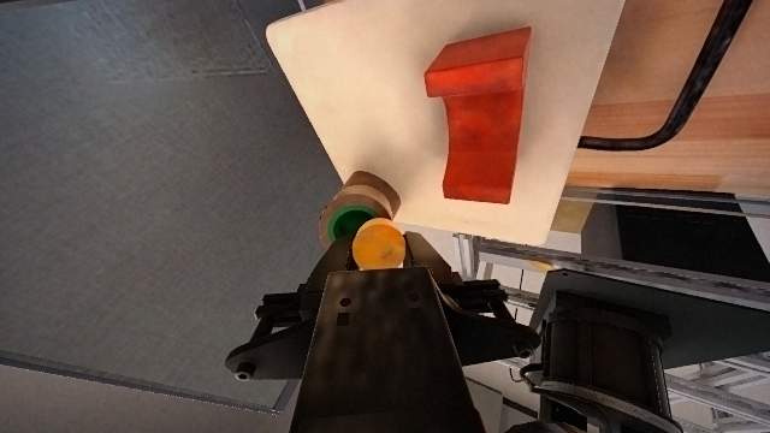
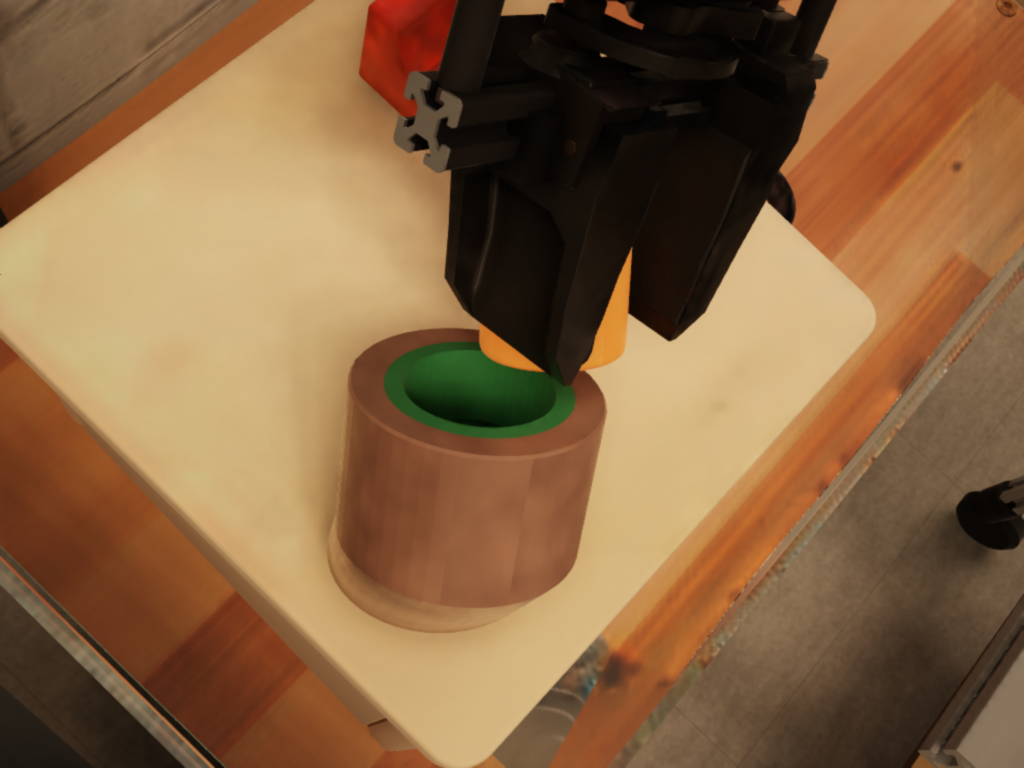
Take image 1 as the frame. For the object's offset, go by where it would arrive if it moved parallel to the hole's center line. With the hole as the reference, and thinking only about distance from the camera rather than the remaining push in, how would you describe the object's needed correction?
Closer to the camera
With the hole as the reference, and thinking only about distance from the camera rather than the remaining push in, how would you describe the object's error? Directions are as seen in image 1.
Further from the camera than the target
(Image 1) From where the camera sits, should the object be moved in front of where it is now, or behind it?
in front
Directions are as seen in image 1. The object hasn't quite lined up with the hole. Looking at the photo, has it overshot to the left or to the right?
It has overshot to the right.
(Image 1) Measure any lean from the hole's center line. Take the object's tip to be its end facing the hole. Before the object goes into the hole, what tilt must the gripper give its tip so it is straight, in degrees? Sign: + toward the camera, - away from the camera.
+10°
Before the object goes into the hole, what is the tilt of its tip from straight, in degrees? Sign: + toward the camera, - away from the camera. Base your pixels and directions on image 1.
-10°
